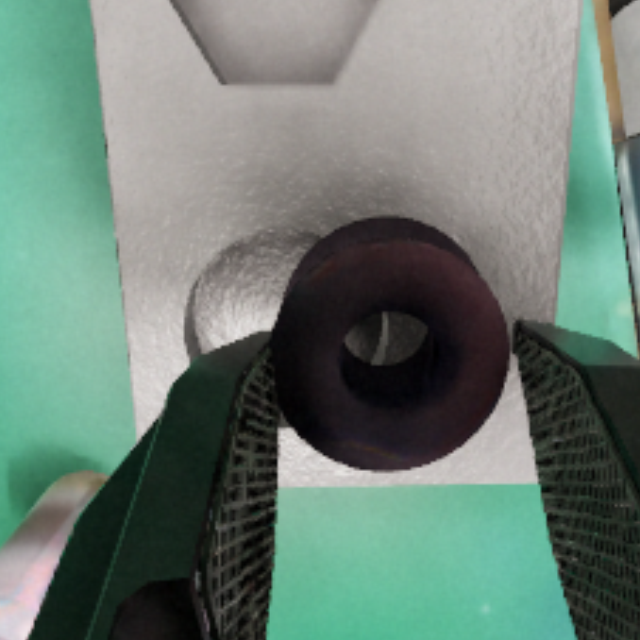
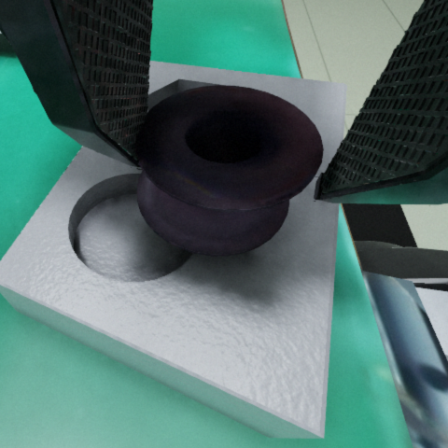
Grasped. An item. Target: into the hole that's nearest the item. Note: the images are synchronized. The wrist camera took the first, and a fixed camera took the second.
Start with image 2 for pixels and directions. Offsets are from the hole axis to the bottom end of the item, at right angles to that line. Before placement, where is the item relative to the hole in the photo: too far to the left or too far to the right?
It's too far to the right.
